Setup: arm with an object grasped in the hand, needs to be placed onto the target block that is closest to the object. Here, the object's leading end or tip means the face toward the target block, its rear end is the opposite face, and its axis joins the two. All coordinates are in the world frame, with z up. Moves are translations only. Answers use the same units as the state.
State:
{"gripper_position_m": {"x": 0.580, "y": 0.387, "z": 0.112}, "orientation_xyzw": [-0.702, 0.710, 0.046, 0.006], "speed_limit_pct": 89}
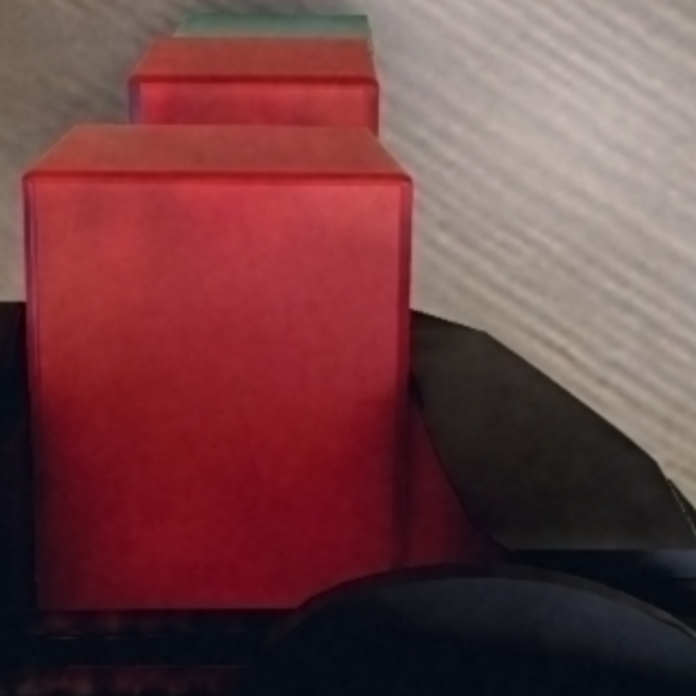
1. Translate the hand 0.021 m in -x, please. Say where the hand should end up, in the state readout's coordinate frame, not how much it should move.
{"x": 0.559, "y": 0.387, "z": 0.112}
